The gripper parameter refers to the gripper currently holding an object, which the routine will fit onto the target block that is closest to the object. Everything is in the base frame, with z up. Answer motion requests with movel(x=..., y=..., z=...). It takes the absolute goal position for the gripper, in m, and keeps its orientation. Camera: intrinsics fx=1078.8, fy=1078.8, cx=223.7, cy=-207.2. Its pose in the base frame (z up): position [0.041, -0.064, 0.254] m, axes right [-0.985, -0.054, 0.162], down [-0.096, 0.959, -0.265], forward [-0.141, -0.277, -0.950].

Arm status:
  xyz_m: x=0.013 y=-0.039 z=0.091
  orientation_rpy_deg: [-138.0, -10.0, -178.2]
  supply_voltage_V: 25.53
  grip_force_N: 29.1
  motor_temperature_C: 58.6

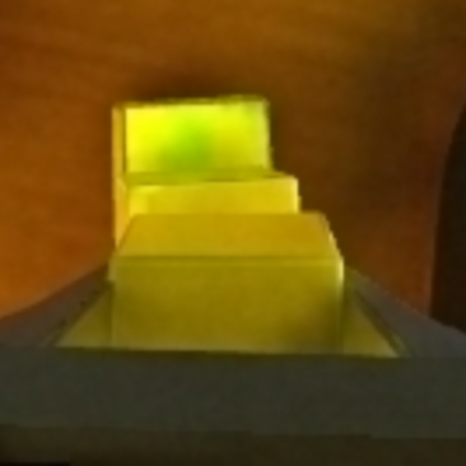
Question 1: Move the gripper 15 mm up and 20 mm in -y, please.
movel(x=0.013, y=-0.059, z=0.106)
